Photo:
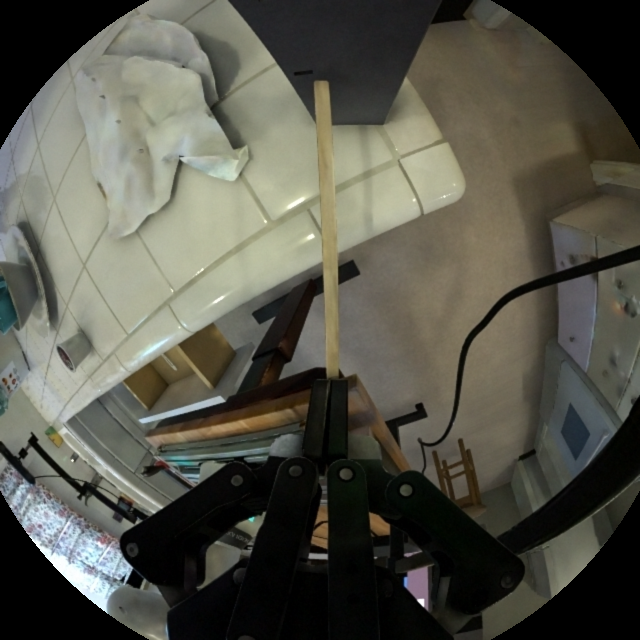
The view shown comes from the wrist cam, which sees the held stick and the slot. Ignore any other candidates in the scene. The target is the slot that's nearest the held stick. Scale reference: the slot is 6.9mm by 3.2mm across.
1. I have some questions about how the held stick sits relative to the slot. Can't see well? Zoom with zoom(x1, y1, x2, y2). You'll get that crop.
zoom(280, 60, 380, 160)
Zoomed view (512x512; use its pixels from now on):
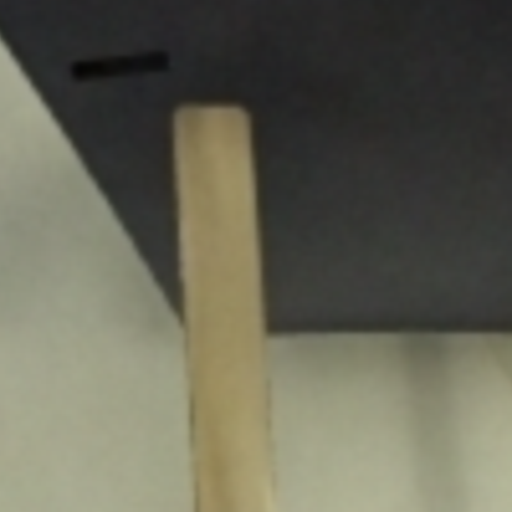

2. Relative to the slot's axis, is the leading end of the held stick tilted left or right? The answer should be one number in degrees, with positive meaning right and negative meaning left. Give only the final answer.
1

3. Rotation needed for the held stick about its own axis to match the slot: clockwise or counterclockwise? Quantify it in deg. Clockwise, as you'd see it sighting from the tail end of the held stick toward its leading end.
Can't tell exactly from this view: somewhere between 6° clockwise and 25° counterclockwise. A closer look or another angle would help.

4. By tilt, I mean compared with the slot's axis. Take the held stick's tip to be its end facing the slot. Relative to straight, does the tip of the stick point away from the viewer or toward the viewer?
away

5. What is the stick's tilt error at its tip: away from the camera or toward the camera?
The tip is off by 4° away from the camera.

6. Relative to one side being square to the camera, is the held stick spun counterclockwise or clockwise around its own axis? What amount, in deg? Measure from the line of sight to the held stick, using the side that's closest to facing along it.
Hard to tell from this view: somewhere between 31° clockwise and 1° clockwise. I'd look again from closer, or from another side.
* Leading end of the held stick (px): (210, 109)
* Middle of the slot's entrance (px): (121, 66)
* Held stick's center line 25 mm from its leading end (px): (225, 418)
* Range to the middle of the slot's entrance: 10.1 cm
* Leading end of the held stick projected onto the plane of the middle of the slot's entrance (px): (207, 66)
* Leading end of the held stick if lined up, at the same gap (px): (123, 109)
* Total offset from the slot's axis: 5.9 mm
